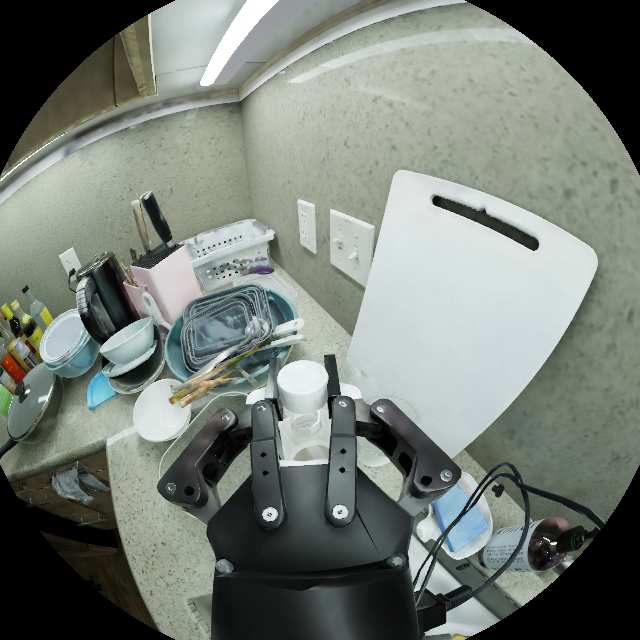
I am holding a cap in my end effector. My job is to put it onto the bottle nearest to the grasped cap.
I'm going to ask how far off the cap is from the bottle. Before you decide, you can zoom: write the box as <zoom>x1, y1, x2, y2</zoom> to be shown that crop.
<zoom>240, 360, 350, 470</zoom>
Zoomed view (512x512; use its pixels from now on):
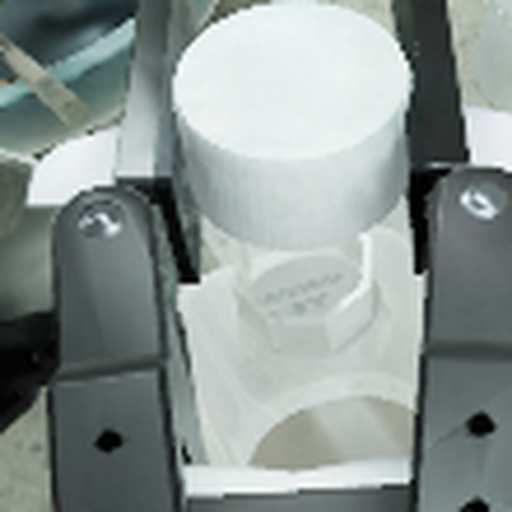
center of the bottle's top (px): (301, 261)
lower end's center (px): (299, 164)
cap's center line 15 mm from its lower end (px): (291, 84)
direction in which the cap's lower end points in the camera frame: [0.03, 0.87, 0.50]
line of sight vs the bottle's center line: 26 degrees
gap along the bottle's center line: 4.29 cm
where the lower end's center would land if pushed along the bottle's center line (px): (320, 292)
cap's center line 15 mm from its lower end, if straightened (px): (289, 103)

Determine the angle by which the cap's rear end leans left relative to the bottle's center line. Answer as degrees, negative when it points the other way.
-2

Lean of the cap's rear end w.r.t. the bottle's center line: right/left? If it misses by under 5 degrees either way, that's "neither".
neither

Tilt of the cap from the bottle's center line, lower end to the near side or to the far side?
near side

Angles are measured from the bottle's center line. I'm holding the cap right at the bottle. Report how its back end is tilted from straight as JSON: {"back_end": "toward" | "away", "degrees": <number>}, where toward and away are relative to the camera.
{"back_end": "away", "degrees": 12}

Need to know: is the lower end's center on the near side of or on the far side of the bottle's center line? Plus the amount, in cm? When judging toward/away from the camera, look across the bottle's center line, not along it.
near side, 0.63 cm

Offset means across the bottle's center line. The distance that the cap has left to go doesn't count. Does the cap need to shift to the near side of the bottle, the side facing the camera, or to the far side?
far
